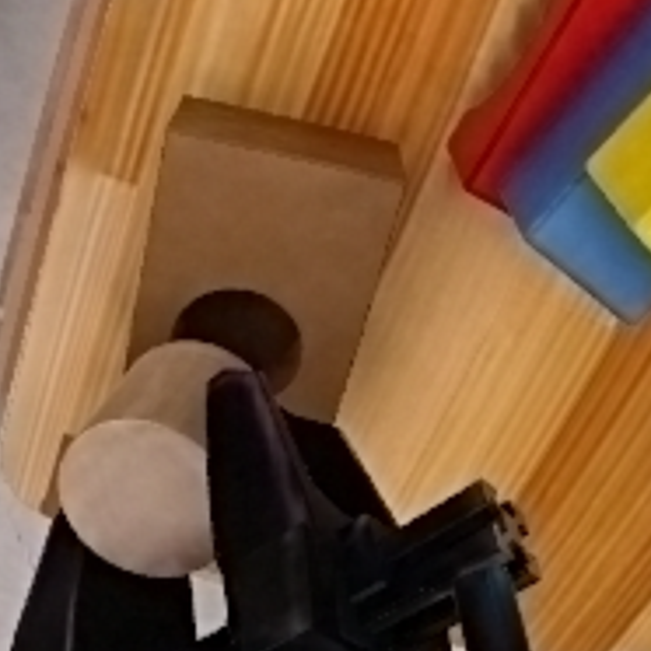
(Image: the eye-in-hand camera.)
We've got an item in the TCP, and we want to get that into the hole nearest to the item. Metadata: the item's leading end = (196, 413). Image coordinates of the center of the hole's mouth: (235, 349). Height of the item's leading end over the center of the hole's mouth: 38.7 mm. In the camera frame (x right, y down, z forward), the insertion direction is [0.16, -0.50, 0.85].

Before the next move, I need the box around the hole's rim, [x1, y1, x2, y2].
[169, 288, 302, 406]
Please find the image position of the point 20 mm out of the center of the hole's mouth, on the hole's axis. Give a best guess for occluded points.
(227, 398)
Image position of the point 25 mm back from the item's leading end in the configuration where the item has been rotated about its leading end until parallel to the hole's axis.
(176, 500)
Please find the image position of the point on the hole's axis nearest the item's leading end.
(217, 453)
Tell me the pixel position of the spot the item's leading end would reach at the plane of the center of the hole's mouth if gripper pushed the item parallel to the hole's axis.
(218, 313)
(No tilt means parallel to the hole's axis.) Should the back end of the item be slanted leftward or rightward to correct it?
It should be slanted rightward.
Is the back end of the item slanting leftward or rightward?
It slants leftward.
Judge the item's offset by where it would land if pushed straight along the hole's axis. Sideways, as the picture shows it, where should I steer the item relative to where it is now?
Further right
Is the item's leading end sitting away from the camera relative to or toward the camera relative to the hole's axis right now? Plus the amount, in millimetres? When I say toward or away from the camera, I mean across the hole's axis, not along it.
Toward, 7.7 mm
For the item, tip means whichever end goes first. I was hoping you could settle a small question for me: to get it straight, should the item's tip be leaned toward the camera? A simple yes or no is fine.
Yes
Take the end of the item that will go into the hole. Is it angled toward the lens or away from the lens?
Away from the lens
